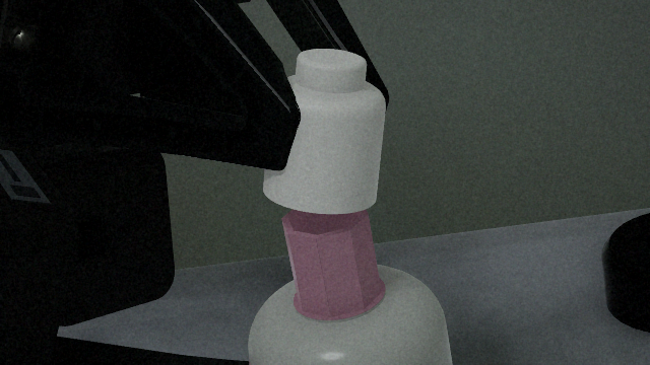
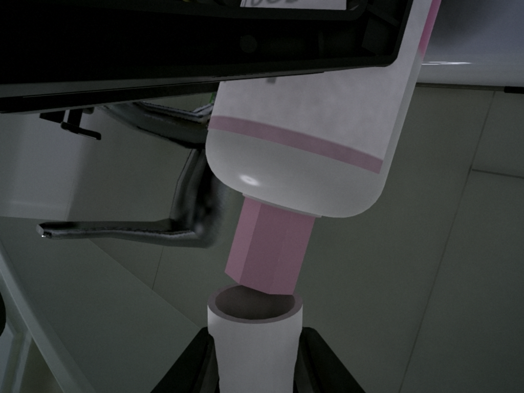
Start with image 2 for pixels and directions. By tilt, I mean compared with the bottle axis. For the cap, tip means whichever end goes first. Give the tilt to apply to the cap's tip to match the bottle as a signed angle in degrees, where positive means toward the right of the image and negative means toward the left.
+14.5°
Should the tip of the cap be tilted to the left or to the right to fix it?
The tip should be tilted to the right.
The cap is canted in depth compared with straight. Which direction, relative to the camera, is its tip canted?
Toward the camera
